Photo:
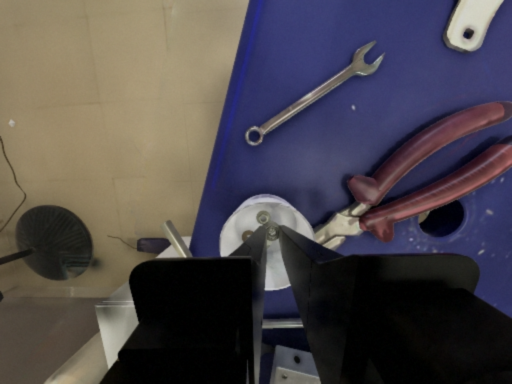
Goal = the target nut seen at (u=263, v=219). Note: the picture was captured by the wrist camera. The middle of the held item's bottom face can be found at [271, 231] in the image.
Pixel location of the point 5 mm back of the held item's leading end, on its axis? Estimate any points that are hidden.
[272, 232]
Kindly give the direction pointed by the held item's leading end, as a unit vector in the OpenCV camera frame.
[0.01, 0.09, 1.00]
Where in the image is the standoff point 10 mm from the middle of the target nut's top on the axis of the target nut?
[263, 223]
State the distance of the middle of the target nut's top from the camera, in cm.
14.2 cm
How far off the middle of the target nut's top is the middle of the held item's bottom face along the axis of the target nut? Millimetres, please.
Unclear at this size: probably 20 to 35 mm. A closer look would help.
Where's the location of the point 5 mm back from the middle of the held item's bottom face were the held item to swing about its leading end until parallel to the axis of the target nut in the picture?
[272, 233]
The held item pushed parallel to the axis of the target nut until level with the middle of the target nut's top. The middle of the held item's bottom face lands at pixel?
[269, 218]
